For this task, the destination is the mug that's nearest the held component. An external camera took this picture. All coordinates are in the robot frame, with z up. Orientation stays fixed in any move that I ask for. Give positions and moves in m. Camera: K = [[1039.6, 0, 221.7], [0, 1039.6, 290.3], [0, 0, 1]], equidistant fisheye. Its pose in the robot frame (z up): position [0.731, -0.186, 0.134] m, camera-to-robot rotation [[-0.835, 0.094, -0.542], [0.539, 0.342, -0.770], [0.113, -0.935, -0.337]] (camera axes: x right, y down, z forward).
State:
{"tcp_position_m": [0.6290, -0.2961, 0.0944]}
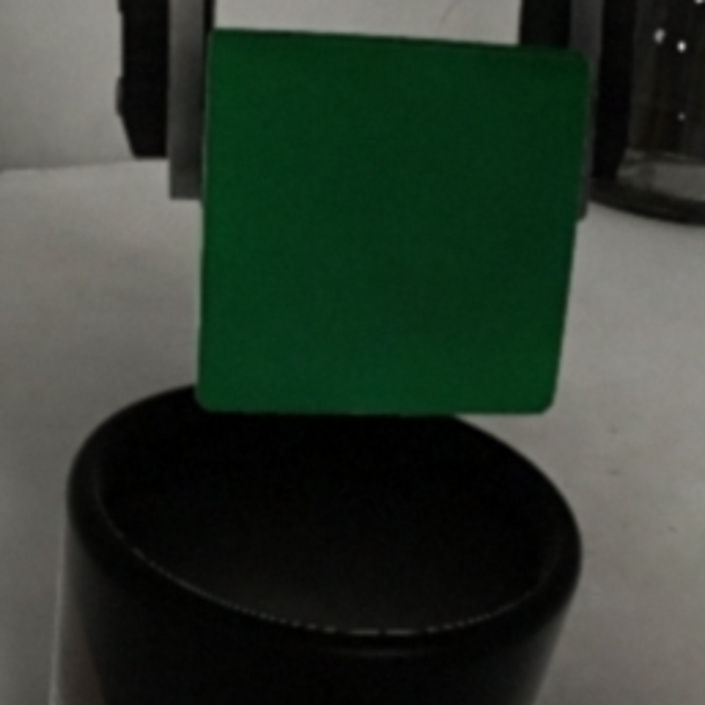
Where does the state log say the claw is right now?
[0.6290, -0.2961, 0.0944]
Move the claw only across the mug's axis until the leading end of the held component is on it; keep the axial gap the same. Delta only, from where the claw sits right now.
[-0.0002, -0.0003, 0.0000]
